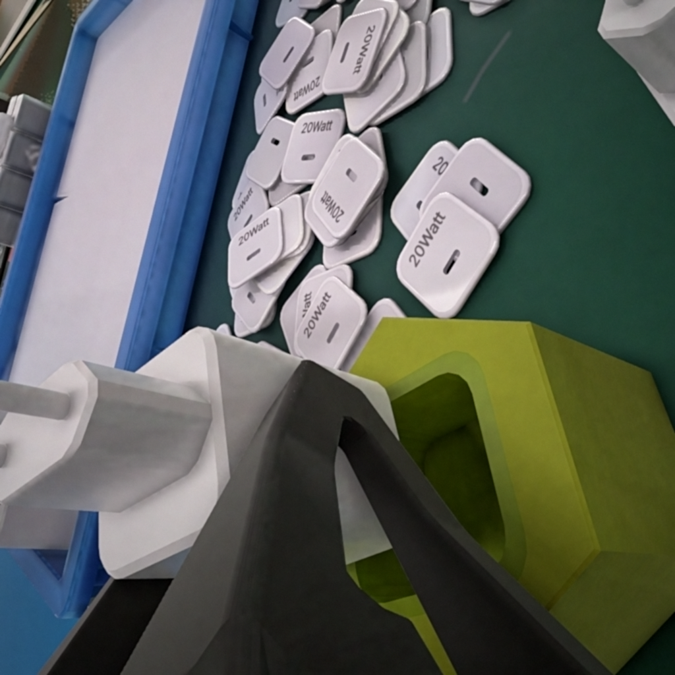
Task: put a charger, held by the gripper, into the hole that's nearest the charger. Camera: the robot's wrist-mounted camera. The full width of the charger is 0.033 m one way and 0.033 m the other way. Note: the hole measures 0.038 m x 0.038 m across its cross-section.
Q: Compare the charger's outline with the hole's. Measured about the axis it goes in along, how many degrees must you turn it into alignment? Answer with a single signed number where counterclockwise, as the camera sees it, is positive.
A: -2.4 degrees

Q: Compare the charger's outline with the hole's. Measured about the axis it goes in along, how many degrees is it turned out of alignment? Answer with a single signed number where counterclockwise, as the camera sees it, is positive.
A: +2.4 degrees

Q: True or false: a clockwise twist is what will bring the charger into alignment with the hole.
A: True

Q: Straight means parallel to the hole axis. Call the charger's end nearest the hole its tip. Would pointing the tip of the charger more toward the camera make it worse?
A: No

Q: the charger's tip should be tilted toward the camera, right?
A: yes

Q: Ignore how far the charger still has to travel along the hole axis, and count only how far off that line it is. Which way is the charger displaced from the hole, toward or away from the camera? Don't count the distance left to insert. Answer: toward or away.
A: away

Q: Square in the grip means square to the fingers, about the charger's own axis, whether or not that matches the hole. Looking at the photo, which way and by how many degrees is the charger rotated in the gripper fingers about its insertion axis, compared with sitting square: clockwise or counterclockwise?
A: clockwise, 14.1°

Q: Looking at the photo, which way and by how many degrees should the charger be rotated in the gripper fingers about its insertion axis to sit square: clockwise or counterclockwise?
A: counterclockwise, 14.1°

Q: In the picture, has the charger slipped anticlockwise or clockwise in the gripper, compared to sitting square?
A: clockwise
